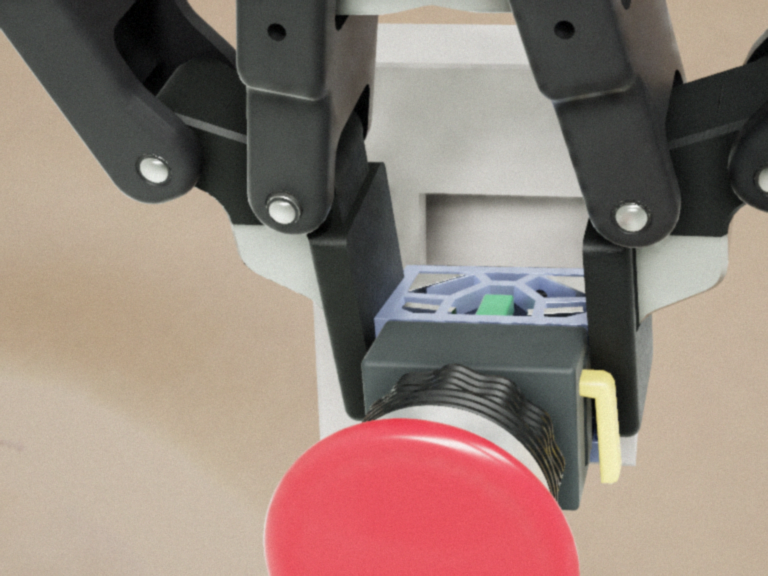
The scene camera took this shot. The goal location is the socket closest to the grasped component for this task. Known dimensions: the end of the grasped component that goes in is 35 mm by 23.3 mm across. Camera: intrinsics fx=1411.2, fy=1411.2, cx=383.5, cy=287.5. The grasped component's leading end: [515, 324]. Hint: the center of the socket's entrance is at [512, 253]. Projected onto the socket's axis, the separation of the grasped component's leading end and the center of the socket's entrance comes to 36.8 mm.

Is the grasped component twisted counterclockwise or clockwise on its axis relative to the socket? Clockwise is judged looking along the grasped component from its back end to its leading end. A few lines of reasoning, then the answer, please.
Across its leading end, its midline runs from [415, 321] to [618, 327]
Matched to the socket, that would run from [414, 315] to [618, 333]
So it's rolled about 4° counterclockwise
Answer: Counterclockwise
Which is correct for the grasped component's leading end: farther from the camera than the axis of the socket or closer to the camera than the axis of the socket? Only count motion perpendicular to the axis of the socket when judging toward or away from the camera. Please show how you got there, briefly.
Leading end at [515, 324], socket at [512, 253]
Gap along the axis ≈ 36.8 mm
Pushed straight in, it lands at [523, 237]
Its miss has a component of 16.8 px closer to the camera
Scale that way ≈ 4.71 px/mm
Offset = 16.8 / 4.71 = 3.6 mm
Answer: Closer
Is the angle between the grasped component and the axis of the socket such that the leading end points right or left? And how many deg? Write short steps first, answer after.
Leading end at [515, 324]
50 mm back along its center line: [457, 468]
If it were straight, that would be at [498, 488]
The difference has a component of 43.2 px left
At about 7.24 px/mm, that's 43.2 / 7.24 = 6.0 mm
Its back end leans asin(6.0 / 50) = 7° that way, so its leading end points right
Answer: 7° right
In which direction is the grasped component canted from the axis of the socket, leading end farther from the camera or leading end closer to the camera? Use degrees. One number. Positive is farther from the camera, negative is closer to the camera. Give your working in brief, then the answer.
If it were straight, the grasped component would be seen about 27° from end-on
It's seen about 25° from end-on
Its back end leans 27 - 25 = 2° closer to the camera, so its leading end points farther from the camera
Answer: 2
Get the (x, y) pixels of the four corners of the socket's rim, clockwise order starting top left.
[418, 192], [608, 197], [603, 313], [420, 306]
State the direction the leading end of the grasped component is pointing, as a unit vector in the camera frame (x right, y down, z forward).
[0.24, -0.38, 0.89]
